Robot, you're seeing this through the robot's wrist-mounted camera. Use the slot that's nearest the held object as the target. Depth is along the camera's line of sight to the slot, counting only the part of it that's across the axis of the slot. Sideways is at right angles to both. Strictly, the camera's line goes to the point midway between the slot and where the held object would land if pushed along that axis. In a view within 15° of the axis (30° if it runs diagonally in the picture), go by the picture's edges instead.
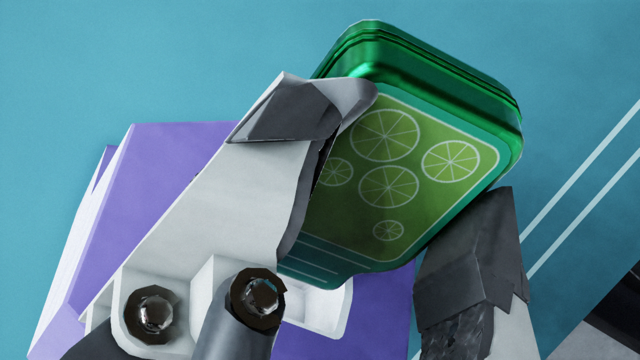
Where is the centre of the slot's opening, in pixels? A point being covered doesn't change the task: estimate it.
[267, 270]
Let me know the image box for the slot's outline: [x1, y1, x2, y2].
[175, 203, 348, 336]
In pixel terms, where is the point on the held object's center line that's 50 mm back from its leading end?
[409, 122]
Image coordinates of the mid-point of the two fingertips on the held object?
[379, 153]
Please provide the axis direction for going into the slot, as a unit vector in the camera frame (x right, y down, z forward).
[-0.48, 0.44, 0.76]
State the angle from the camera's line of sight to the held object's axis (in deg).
46°
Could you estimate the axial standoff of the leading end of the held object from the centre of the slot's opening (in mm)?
13 mm
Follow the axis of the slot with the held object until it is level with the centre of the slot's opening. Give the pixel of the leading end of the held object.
[269, 273]
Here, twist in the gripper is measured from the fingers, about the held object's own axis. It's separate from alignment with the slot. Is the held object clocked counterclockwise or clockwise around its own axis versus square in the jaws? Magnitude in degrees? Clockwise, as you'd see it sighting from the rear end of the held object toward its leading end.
counterclockwise, 1°
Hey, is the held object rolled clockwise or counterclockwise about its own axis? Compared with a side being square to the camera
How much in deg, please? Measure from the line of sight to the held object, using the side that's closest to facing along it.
counterclockwise, 29°
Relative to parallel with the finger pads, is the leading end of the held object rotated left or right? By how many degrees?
0°
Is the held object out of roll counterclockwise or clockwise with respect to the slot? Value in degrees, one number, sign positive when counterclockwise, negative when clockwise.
2
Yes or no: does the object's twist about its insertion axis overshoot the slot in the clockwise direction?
No
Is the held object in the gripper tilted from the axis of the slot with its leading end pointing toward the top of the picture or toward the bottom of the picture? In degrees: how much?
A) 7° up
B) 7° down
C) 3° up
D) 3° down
B
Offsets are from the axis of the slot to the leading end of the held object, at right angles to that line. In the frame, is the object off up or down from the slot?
down
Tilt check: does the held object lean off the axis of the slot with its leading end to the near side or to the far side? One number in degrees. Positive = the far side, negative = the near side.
-10
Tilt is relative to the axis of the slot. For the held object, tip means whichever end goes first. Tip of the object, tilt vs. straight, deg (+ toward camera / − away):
10°
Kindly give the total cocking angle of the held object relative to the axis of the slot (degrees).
12°
